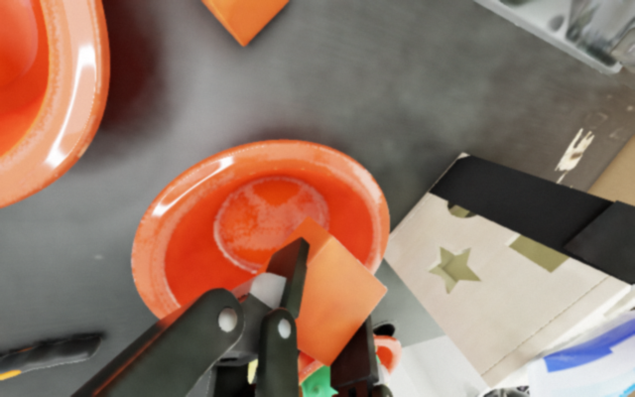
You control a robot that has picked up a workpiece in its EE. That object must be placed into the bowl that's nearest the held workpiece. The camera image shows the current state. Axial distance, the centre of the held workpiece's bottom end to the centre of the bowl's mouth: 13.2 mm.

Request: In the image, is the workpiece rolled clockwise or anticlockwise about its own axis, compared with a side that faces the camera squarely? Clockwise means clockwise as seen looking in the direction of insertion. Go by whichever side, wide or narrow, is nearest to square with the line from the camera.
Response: Anticlockwise
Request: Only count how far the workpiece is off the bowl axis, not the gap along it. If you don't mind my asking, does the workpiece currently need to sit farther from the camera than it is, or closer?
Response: farther
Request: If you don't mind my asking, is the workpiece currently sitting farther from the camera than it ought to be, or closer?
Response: closer
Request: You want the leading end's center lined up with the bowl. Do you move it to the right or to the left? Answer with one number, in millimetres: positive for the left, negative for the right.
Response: +13.1
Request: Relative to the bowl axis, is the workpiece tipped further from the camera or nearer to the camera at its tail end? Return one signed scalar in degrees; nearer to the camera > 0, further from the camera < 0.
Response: +19
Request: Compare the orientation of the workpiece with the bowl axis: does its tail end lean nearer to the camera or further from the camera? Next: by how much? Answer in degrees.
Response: Nearer, 19°
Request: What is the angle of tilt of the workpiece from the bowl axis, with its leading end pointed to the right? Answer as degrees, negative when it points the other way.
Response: -7
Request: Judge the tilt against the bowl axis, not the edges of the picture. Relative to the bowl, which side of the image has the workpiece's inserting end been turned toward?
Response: Left
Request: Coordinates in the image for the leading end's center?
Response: (307, 263)
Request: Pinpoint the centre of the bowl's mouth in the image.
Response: (287, 265)
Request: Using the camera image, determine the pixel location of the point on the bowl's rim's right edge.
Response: (378, 230)
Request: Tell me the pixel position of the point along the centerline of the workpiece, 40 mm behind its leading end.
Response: (332, 296)
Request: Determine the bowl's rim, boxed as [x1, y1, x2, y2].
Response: [162, 167, 377, 332]
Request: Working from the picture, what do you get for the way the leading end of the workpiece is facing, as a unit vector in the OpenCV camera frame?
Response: [-0.36, -0.12, 0.93]
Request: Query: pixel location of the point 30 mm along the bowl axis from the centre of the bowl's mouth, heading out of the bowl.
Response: (296, 300)
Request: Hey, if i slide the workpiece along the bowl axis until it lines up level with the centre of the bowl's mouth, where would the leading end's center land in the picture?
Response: (302, 250)
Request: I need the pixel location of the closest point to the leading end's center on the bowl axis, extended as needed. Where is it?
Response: (291, 279)
